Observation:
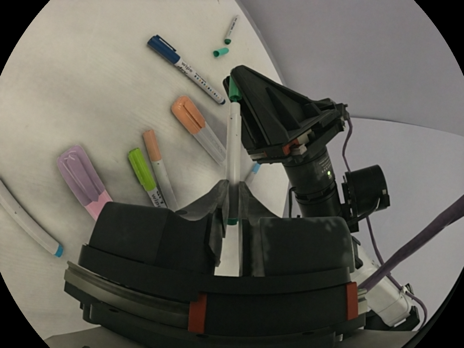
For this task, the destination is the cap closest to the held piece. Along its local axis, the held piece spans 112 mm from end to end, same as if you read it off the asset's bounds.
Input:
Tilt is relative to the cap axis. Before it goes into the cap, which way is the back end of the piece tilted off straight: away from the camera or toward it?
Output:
The back end is tilted 4° toward the camera.
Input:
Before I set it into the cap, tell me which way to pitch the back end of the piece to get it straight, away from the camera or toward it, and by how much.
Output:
Away from the camera by 4°
